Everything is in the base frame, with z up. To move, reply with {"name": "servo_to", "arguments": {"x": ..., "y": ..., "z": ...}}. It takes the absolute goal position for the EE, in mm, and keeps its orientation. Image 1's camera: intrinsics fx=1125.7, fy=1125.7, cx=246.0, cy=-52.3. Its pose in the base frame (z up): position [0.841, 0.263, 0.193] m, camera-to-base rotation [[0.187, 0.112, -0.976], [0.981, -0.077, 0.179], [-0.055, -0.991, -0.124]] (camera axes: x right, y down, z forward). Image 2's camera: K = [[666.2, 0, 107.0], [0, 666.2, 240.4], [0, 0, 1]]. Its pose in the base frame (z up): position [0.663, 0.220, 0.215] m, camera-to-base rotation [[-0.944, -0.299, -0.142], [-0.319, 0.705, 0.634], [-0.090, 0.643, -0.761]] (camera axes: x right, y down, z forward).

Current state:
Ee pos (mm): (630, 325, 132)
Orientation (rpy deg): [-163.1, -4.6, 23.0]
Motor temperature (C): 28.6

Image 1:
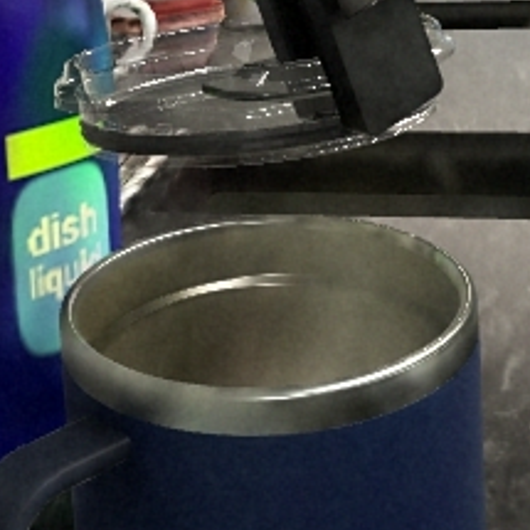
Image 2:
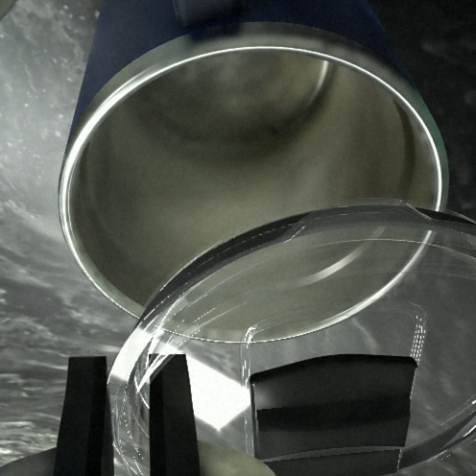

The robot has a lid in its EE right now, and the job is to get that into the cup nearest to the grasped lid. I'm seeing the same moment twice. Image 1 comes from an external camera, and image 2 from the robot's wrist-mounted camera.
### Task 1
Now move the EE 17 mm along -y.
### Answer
{"name": "servo_to", "arguments": {"x": 630, "y": 308, "z": 132}}
